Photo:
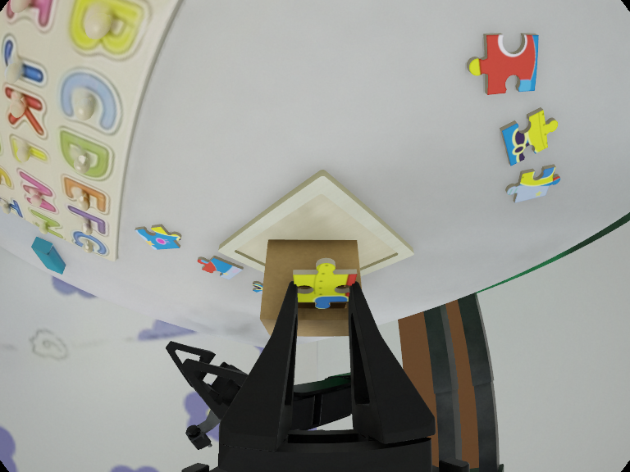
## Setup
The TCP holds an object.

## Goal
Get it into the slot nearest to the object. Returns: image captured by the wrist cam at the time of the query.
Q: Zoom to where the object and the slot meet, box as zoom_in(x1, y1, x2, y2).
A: zoom_in(250, 230, 360, 340)
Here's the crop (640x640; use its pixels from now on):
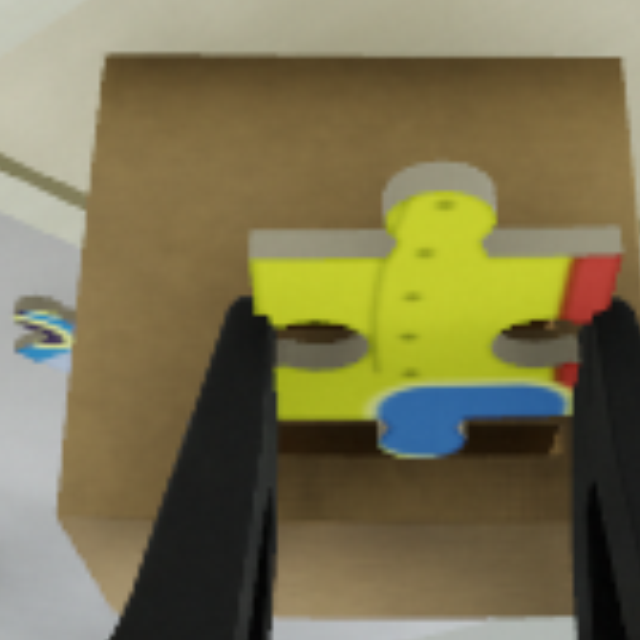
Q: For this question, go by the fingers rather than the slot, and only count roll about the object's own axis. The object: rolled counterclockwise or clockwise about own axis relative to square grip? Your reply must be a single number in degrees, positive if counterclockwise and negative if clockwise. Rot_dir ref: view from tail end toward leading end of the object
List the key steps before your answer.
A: Across its leading end, its midline runs from [387, 447] to [451, 446]
Square in the fingers, that would run from [387, 446] to [451, 446]
So it's rolled about 1° counterclockwise
Final answer: +1
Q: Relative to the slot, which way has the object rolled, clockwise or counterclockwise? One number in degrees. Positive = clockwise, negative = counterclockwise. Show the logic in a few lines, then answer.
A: Across its leading end, its midline runs from [387, 447] to [451, 446]
Matched to the slot, that would run from [387, 446] to [451, 446]
So it's rolled about 1° counterclockwise
Final answer: -1
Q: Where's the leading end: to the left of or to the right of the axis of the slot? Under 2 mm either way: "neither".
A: neither
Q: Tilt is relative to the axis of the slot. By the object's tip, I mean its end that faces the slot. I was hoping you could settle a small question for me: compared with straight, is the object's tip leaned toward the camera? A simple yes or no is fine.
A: Yes
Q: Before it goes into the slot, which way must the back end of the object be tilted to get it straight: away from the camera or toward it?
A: The back end must be tilted 4° toward the camera.
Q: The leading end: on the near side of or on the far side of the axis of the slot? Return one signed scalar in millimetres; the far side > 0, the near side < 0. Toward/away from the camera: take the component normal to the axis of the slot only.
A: -2.7
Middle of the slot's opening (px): [416, 440]
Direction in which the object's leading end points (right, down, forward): [-0.01, 0.64, 0.77]
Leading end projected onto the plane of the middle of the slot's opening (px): [417, 465]
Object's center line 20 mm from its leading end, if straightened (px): [427, 368]
